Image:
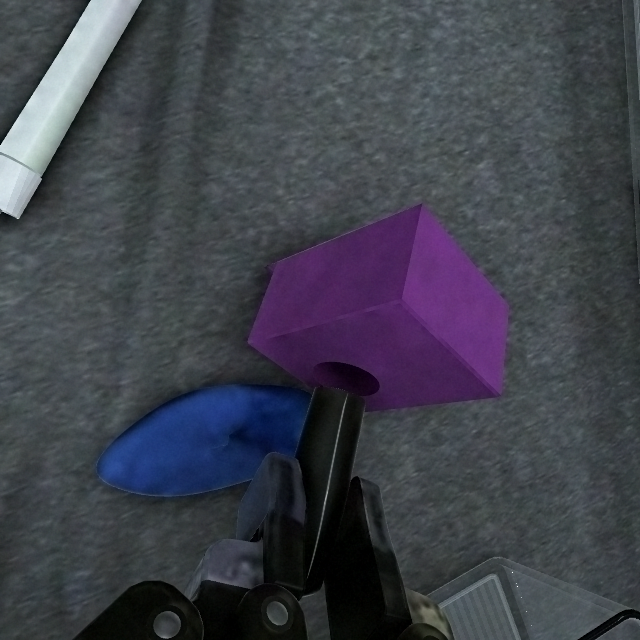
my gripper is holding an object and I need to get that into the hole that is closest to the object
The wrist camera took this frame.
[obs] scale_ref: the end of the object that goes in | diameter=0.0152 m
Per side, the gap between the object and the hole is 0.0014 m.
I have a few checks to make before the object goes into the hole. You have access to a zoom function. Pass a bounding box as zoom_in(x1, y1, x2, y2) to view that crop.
zoom_in(250, 260, 540, 550)
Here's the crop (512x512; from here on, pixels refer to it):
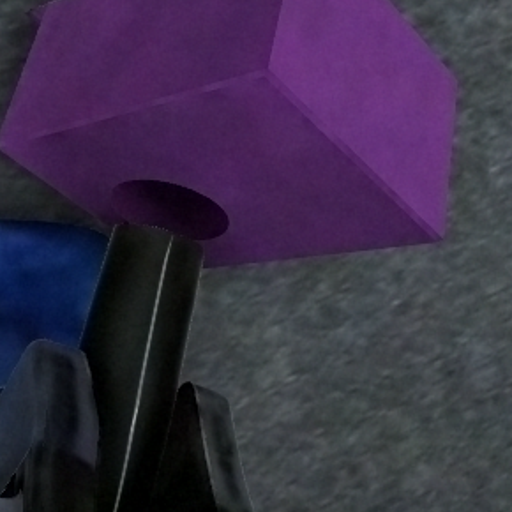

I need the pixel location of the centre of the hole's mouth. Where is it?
(168, 211)

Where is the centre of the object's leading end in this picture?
(159, 237)

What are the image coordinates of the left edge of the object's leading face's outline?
(114, 225)

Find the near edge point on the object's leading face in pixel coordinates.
(162, 228)

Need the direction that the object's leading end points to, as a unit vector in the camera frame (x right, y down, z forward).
[0.25, -0.91, 0.31]

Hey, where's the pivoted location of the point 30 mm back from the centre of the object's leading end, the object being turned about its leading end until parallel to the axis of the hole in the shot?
(108, 435)

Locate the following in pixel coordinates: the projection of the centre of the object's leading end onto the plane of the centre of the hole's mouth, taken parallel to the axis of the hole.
(162, 228)

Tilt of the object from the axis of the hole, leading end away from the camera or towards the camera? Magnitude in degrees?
Towards, 13°

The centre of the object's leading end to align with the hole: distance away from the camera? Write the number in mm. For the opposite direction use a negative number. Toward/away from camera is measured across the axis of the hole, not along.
-6.5

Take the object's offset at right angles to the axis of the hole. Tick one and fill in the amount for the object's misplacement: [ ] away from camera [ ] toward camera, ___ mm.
Away from camera, 6.5 mm
